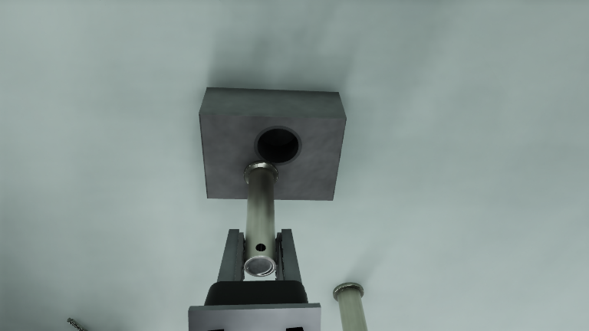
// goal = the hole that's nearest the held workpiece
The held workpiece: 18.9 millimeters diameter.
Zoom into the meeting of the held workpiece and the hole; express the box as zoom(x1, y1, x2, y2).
zoom(170, 90, 370, 290)
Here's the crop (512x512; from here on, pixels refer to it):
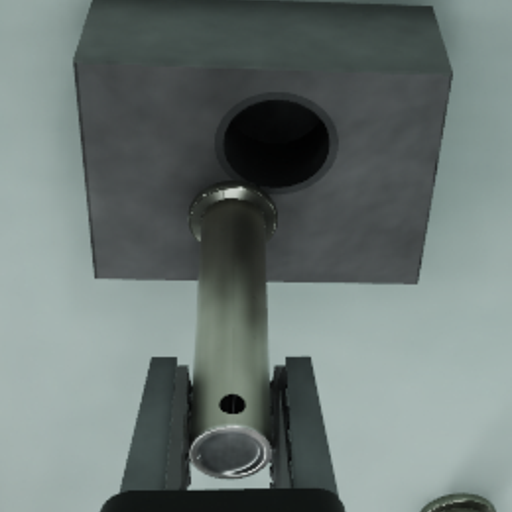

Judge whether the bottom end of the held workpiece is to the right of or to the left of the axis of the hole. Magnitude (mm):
8.9 mm left

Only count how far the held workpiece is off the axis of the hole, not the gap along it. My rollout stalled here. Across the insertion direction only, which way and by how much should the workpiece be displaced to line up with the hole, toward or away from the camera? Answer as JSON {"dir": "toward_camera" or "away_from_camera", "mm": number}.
{"dir": "toward_camera", "mm": 18.0}

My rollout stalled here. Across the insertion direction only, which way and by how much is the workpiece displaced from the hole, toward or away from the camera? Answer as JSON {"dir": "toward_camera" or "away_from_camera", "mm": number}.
{"dir": "away_from_camera", "mm": 18.0}

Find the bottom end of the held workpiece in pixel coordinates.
(233, 214)

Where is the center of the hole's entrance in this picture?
(276, 145)

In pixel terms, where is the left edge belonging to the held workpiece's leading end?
(188, 214)

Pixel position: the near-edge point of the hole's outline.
(277, 99)

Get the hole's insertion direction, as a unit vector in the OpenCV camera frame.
[-0.05, -0.60, 0.80]

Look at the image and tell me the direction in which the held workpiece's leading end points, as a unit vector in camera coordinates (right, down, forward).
[-0.07, -0.60, 0.80]

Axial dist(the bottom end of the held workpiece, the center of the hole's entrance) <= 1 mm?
yes

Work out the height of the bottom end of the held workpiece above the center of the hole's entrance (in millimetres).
0.2

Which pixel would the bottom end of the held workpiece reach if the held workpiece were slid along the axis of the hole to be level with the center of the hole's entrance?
(233, 214)

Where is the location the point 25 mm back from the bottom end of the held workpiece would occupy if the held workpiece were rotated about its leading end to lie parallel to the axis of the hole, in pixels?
(229, 294)
